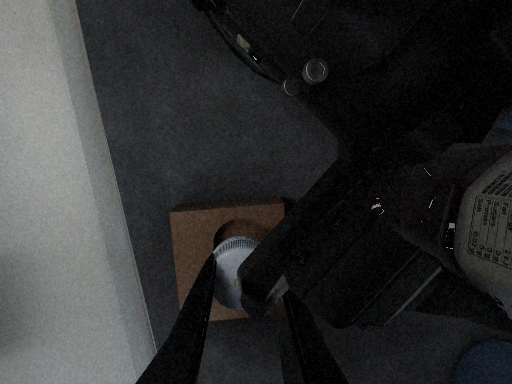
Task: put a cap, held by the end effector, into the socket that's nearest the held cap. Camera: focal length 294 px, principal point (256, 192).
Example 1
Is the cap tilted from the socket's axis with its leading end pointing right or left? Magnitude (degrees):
left, 1°

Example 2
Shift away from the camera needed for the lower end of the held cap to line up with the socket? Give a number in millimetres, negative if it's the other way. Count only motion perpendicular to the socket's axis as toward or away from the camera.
0
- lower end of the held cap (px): (241, 265)
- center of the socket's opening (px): (240, 245)
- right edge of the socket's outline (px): (268, 244)
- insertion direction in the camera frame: [-0.07, -0.12, 0.99]
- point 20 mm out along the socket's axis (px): (241, 257)
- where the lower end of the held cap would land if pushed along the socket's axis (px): (240, 245)
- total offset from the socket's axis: 0 mm
